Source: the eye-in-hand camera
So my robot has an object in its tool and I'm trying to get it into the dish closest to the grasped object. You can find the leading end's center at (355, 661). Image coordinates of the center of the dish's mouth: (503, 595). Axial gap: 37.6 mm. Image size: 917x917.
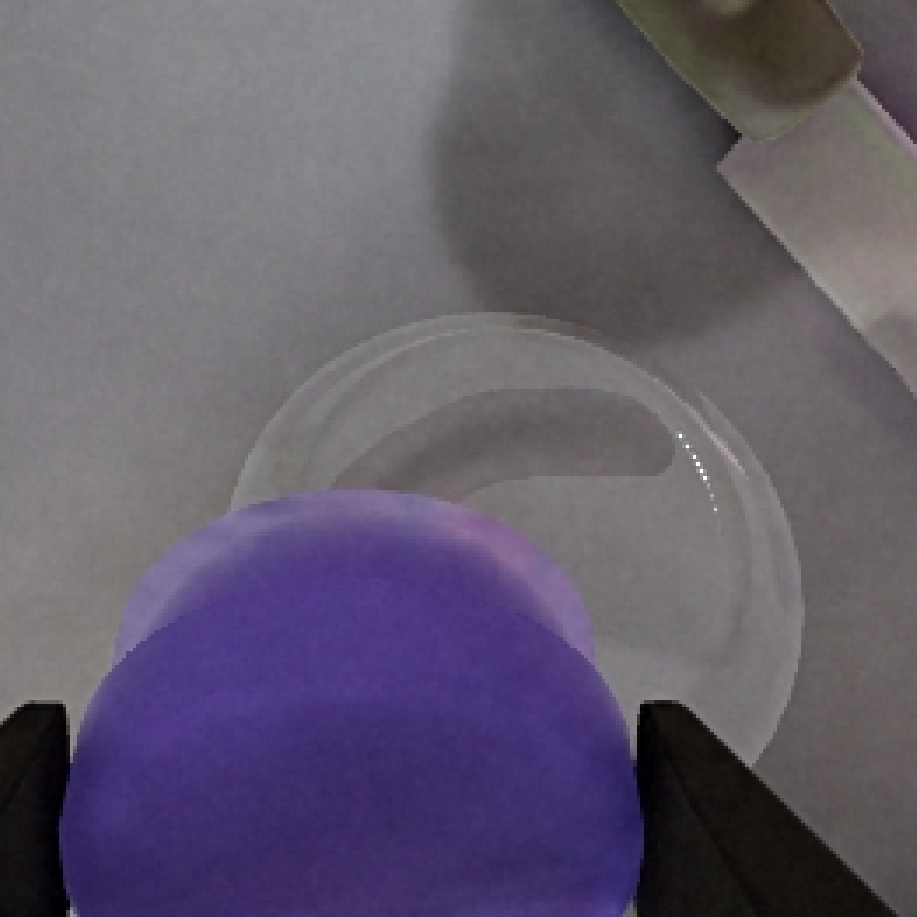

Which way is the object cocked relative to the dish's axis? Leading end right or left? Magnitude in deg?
Left, 16°
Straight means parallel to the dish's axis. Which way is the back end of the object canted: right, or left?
It's canted right.
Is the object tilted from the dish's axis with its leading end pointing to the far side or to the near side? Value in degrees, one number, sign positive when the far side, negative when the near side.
-20
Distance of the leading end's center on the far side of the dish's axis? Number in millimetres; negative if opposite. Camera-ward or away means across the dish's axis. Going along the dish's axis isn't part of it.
-8.6
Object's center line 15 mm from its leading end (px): (352, 836)
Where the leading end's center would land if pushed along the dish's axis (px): (430, 484)
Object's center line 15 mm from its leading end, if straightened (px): (311, 765)
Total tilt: 25°
